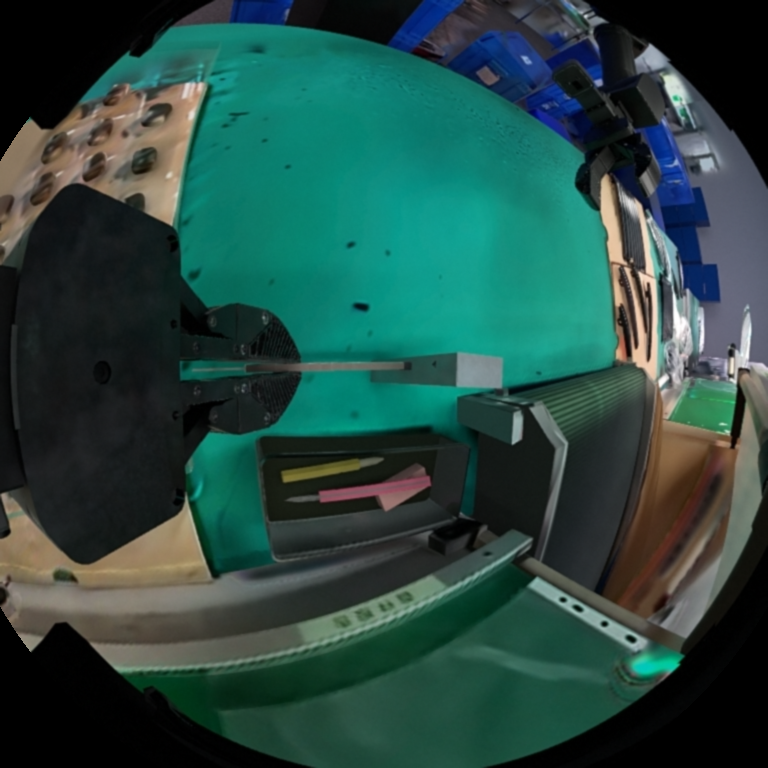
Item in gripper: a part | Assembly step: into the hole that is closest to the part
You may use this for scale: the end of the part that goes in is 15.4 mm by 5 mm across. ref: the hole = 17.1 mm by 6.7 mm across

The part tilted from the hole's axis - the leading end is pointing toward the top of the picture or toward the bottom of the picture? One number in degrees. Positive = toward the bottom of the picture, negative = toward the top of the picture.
-3.8

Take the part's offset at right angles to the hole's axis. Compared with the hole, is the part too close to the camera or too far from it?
Too far

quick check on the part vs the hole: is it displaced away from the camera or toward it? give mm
away from the camera, 2.7 mm

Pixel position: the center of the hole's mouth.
[405, 365]

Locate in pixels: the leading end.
[399, 365]

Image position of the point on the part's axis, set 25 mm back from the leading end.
[368, 365]

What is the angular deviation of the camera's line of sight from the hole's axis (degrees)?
59.1

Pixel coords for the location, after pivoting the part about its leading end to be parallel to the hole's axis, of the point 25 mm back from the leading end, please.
[369, 363]
